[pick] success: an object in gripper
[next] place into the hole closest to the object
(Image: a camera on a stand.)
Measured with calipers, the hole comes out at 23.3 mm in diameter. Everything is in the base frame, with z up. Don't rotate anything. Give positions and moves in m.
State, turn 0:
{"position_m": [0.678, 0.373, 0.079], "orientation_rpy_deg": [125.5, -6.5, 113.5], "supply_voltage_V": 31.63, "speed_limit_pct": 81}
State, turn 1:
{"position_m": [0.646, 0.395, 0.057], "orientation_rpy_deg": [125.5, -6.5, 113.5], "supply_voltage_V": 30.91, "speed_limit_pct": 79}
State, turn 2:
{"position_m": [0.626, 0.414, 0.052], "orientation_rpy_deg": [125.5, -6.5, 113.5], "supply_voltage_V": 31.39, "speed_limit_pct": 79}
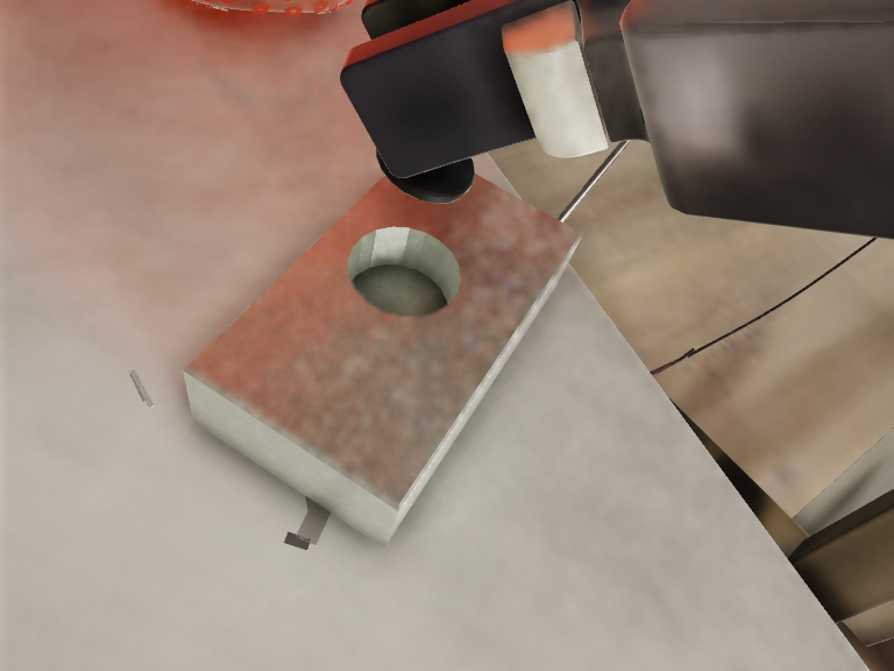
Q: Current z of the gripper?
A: 0.052 m
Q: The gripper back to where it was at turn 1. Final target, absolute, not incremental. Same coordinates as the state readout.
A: [0.646, 0.395, 0.057]
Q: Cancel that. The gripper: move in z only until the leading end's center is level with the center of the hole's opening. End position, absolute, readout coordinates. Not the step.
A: [0.626, 0.414, 0.034]
